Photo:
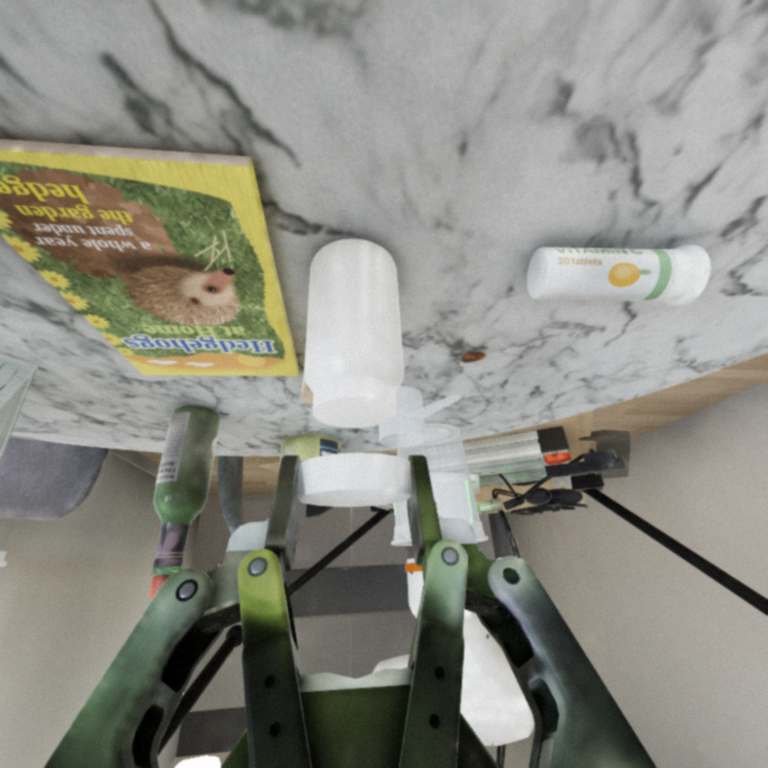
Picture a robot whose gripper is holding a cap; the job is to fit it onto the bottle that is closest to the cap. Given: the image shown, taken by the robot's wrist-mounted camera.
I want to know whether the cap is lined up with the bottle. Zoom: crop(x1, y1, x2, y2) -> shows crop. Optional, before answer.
crop(230, 300, 440, 510)
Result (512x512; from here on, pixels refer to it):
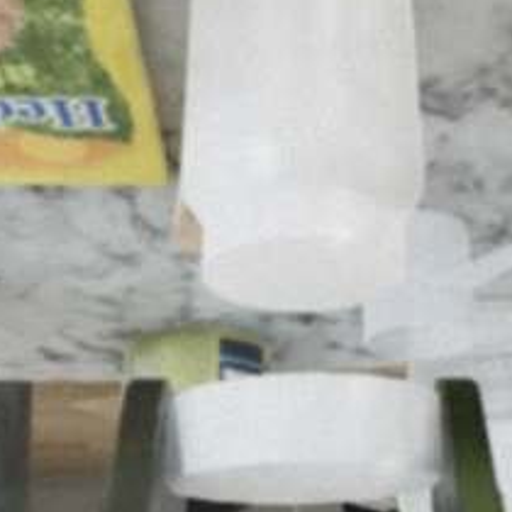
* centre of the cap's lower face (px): (306, 407)
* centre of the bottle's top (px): (304, 277)
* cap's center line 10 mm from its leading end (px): (306, 467)
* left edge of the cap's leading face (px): (167, 410)
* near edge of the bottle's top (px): (304, 235)
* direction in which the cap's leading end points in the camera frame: [-0.03, -0.91, 0.42]
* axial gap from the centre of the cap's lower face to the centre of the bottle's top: 30.5 mm
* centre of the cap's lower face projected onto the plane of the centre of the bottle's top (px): (305, 244)
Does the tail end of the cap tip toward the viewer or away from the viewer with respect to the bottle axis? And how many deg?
1.2° away
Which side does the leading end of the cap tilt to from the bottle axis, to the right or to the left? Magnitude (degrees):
0.4° right
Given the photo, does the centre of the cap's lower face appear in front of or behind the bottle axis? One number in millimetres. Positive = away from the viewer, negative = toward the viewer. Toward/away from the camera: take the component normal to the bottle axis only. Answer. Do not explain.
-16.6
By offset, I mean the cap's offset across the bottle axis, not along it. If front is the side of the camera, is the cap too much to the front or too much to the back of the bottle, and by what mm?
Too much to the front, 16.6 mm.
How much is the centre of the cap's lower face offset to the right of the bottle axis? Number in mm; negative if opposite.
0.2
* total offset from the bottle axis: 16.6 mm
